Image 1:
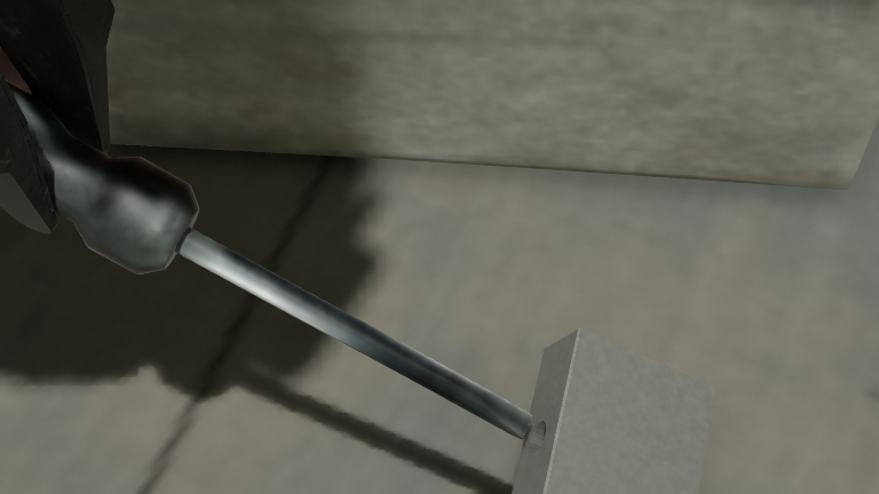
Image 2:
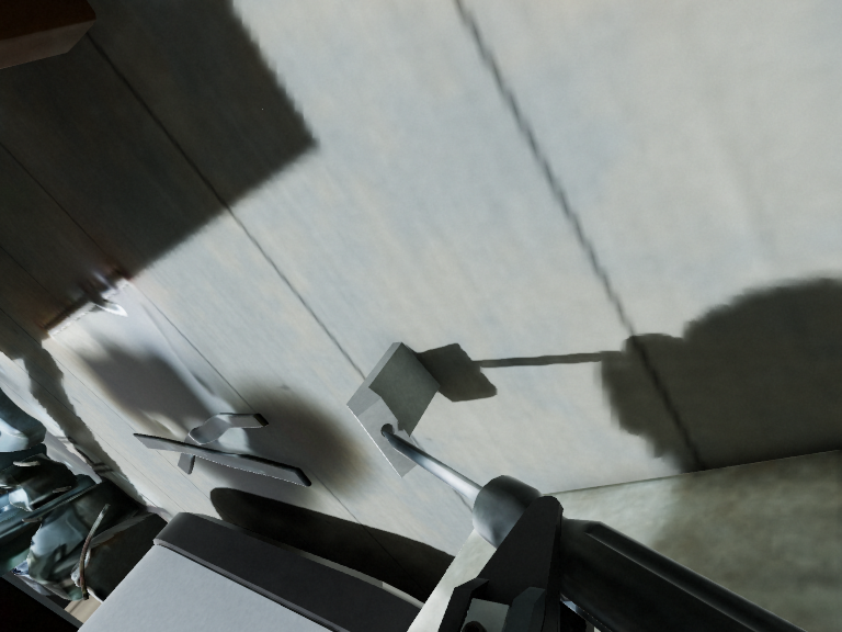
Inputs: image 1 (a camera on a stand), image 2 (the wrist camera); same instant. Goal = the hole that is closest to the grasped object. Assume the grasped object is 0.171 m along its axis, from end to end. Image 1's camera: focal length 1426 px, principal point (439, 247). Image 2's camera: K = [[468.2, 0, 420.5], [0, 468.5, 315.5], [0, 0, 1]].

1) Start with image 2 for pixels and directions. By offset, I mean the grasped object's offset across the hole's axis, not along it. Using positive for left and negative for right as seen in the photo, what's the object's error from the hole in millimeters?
+2 mm
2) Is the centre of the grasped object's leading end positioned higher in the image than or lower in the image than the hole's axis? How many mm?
1 mm lower
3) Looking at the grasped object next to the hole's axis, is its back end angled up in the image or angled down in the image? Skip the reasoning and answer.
down
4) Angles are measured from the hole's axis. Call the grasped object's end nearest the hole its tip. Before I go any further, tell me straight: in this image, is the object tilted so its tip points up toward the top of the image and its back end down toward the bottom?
Yes
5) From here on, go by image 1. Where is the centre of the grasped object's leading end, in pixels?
(528, 428)
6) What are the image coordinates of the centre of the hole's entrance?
(537, 437)
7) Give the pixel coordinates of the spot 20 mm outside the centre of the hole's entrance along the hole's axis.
(452, 401)
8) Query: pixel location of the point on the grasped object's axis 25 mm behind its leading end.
(420, 367)
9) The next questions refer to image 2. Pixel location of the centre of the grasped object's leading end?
(385, 435)
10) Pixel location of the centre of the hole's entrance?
(387, 430)
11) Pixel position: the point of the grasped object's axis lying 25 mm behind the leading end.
(411, 452)
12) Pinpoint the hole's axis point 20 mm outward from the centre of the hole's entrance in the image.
(398, 441)
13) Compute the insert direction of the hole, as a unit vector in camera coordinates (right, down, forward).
[-0.29, 0.01, 0.96]
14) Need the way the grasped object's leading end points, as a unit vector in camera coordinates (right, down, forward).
[-0.51, -0.07, 0.86]
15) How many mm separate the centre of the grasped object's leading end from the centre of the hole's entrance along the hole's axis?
4 mm
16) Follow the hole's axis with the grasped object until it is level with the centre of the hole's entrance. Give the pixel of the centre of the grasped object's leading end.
(384, 433)
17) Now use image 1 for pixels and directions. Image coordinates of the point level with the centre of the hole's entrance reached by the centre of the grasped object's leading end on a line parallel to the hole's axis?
(543, 434)
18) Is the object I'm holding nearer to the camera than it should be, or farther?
It's nearer than it should be.
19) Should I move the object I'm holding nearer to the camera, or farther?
I should move it farther.
